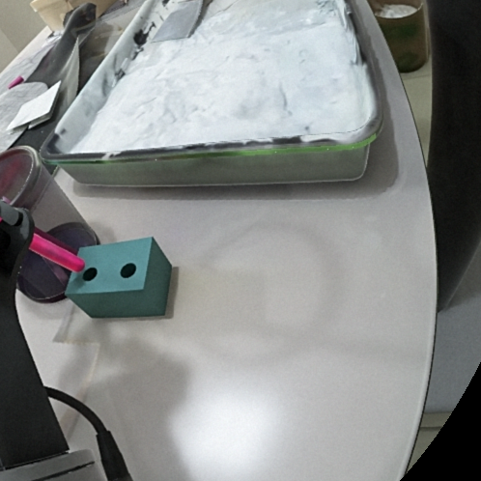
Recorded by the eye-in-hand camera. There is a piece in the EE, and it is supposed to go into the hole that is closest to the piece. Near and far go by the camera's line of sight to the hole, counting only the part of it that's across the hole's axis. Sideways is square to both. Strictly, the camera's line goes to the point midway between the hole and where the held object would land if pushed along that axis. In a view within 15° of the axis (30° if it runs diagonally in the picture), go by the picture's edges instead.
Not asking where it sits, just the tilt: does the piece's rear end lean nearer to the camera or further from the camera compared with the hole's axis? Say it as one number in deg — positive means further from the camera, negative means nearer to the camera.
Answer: 8
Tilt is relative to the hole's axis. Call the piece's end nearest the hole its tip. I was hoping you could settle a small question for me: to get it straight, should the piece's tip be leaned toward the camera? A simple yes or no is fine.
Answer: No
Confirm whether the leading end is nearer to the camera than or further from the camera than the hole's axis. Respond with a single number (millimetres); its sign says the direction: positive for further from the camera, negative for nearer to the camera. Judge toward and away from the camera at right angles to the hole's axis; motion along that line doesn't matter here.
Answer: 3.0
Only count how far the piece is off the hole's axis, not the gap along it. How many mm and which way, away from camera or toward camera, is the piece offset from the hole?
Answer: 3.0 mm away from the camera.
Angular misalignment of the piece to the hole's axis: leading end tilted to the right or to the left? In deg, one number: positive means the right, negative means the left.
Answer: 16
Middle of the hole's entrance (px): [89, 274]
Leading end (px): [81, 266]
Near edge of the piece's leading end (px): [84, 269]
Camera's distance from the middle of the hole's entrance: 23.9 cm
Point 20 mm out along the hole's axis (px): [74, 257]
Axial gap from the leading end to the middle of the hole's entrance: 7.4 mm
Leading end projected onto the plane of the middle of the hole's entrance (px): [87, 272]
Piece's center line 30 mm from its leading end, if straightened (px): [56, 240]
